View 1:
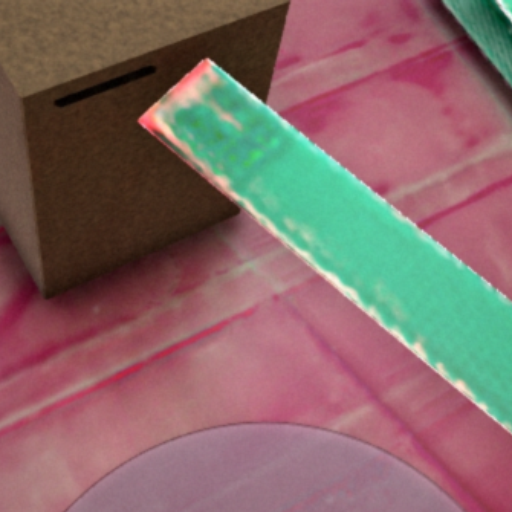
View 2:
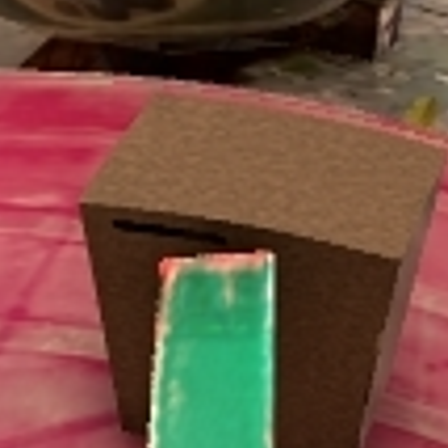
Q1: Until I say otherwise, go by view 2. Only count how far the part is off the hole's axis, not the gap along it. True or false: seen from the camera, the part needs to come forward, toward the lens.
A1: False
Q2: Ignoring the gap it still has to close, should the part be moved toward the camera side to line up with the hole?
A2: No
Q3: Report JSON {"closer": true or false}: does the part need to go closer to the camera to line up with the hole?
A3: {"closer": false}
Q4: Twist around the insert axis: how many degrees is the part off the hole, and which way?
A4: 7°, counterclockwise
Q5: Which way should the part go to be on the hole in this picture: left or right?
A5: left
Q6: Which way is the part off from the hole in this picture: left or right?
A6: right
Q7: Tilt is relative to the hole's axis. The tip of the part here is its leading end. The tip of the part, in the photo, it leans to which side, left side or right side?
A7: left
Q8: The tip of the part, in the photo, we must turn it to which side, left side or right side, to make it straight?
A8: right
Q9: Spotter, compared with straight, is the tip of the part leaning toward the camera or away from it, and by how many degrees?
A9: Away from the camera, 8°
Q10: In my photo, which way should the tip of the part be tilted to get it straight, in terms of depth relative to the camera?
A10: Toward the camera
